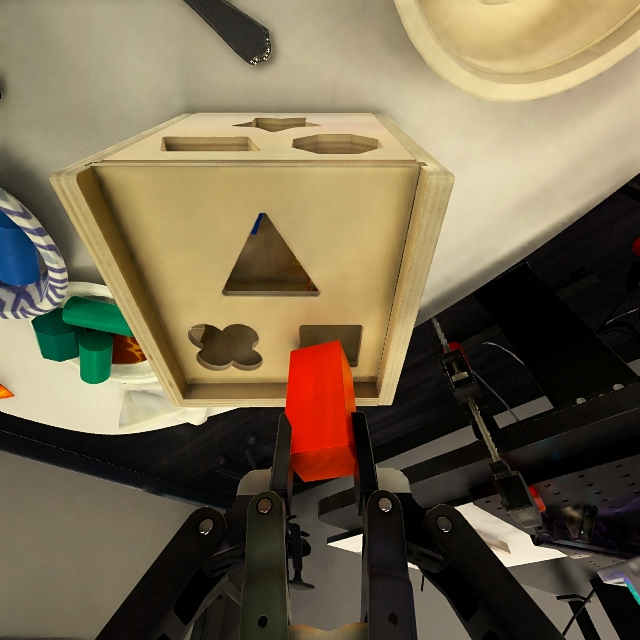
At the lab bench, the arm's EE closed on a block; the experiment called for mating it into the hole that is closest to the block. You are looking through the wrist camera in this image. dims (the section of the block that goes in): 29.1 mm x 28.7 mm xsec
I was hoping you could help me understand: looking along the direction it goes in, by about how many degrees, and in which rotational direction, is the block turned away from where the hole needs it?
17.9° counterclockwise
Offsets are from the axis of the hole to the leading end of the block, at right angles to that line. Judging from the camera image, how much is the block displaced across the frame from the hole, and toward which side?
5 mm toward the left
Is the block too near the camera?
No
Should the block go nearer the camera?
Yes
